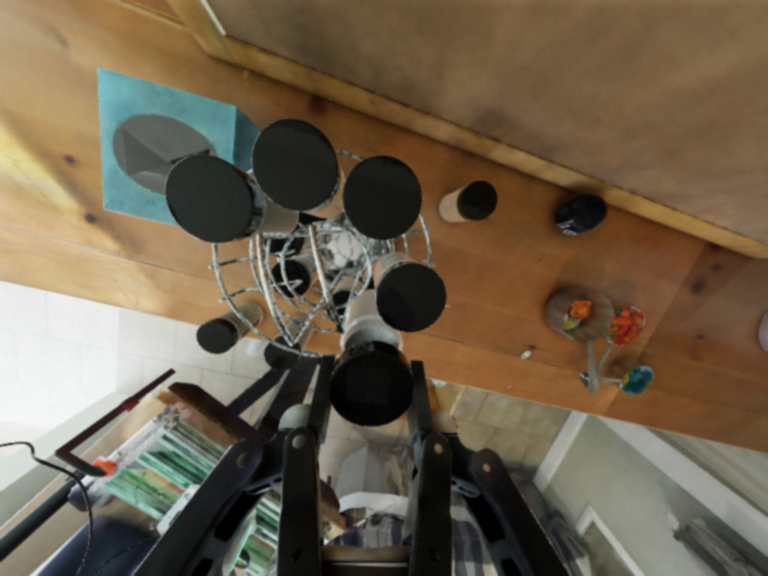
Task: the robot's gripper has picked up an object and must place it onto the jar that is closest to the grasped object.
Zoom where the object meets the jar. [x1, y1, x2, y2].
[290, 270, 450, 430]
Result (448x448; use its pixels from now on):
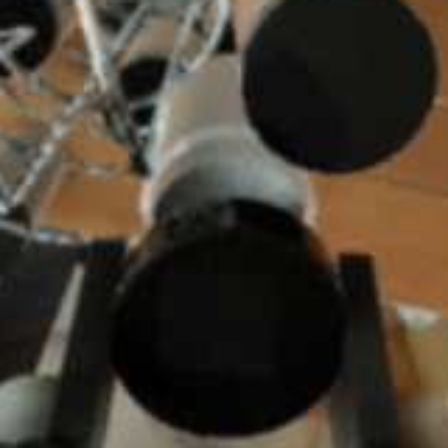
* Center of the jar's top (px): [229, 236]
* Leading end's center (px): [229, 298]
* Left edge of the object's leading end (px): [118, 303]
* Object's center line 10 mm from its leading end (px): [229, 330]
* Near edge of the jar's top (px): [227, 155]
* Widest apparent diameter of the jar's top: 174 px
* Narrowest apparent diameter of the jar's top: 155 px
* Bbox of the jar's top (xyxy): [141, 155, 315, 312]
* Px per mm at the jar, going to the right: 4.3
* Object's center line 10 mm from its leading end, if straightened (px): [230, 331]
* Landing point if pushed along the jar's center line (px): [228, 243]
